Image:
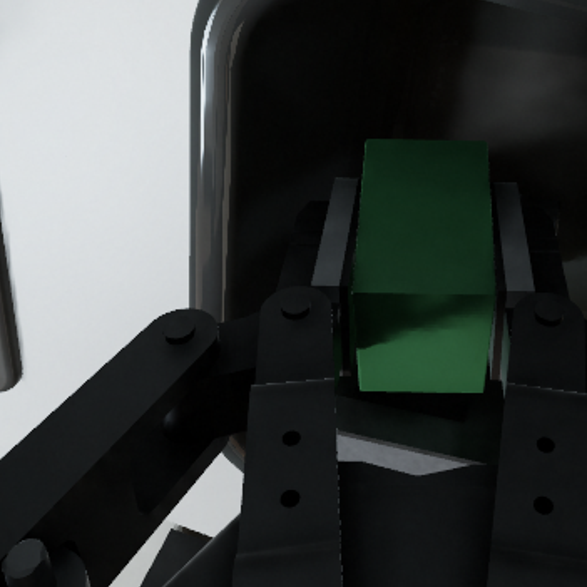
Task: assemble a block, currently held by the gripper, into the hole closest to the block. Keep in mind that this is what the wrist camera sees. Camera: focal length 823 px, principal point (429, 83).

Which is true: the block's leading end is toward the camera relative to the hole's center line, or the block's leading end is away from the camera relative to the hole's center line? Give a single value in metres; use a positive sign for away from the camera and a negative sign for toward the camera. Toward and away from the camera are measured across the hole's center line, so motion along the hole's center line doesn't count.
-0.0019

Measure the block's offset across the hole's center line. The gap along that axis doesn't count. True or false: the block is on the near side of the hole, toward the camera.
True

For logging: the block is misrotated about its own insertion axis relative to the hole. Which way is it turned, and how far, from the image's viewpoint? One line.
counterclockwise 13 degrees

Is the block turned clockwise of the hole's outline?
No.

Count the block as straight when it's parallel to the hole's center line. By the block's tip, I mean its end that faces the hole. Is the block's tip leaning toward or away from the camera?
It's leaning away from the camera.
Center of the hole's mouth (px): (421, 336)
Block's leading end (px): (423, 312)
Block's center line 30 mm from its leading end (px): (425, 230)
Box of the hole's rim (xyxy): [335, 266, 496, 423]
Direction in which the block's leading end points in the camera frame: [-0.02, 0.74, 0.67]
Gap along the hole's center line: 0.0100 m
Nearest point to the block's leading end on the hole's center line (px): (422, 306)
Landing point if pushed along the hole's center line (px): (422, 343)
